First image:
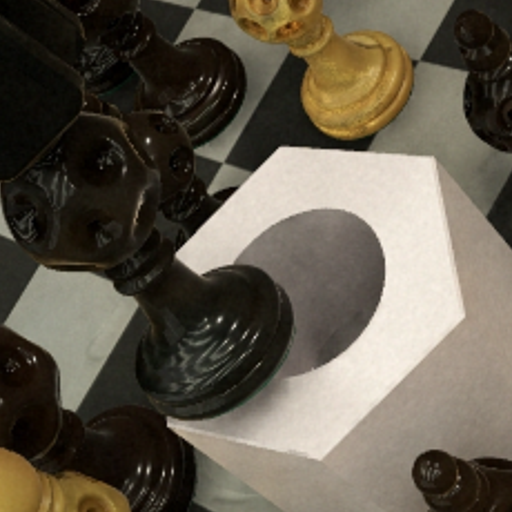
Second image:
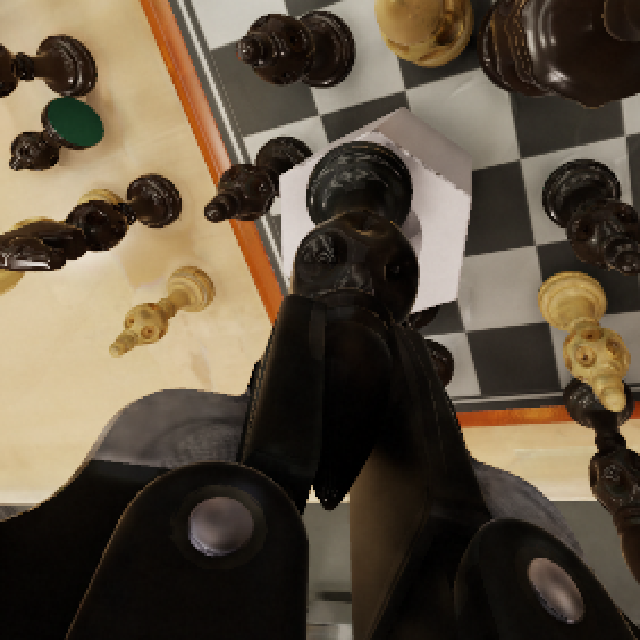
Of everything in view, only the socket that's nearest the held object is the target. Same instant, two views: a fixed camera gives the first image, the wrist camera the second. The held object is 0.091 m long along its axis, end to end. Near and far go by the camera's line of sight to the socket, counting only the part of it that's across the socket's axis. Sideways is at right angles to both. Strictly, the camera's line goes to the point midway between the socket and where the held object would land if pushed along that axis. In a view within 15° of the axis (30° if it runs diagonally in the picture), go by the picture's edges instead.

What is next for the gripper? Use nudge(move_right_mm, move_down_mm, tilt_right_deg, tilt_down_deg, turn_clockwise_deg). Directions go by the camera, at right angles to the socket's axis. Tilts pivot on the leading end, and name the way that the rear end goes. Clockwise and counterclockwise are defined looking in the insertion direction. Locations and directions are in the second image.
nudge(1.3, 17.7, -11, -6, 0)
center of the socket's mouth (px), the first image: (297, 291)
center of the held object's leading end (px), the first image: (223, 353)
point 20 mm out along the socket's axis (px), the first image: (243, 241)
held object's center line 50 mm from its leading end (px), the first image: (63, 176)
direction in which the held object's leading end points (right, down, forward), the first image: [0.56, 0.61, 0.56]
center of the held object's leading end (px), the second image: (361, 191)
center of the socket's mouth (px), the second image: (368, 238)
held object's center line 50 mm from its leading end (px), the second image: (352, 290)
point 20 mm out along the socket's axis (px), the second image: (353, 266)
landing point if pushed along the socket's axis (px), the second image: (364, 186)
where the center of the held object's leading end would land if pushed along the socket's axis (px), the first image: (237, 364)
